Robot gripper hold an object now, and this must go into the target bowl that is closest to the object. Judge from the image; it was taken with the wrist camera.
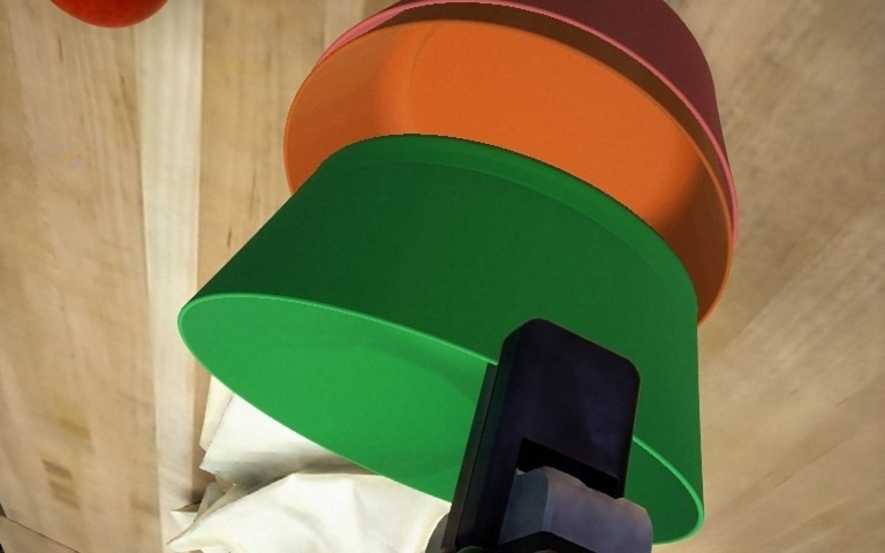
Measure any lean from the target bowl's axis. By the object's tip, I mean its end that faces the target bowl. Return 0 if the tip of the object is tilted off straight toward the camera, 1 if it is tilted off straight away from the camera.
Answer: 0
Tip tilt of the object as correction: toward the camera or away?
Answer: As correction, the tip should be tilted 14° away from the camera.
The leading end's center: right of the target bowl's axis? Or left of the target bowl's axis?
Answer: right
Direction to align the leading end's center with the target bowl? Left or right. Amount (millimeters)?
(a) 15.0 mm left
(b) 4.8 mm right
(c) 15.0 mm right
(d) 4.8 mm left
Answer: d
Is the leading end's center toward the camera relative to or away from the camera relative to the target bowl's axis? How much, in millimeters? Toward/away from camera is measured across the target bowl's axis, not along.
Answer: 5.9 mm toward
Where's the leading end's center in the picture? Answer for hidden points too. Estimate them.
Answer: (498, 258)
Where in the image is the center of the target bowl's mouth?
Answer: (492, 225)
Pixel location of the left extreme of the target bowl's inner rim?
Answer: (288, 134)
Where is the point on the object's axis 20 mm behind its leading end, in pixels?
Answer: (470, 329)
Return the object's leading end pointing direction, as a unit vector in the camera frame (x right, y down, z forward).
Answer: [0.36, -0.84, 0.41]
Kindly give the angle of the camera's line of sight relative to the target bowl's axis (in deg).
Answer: 47
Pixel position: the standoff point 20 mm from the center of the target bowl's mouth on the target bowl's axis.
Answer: (467, 280)
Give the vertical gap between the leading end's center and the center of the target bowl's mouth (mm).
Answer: 14.6
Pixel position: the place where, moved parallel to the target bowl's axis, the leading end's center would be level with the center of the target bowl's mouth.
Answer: (516, 218)
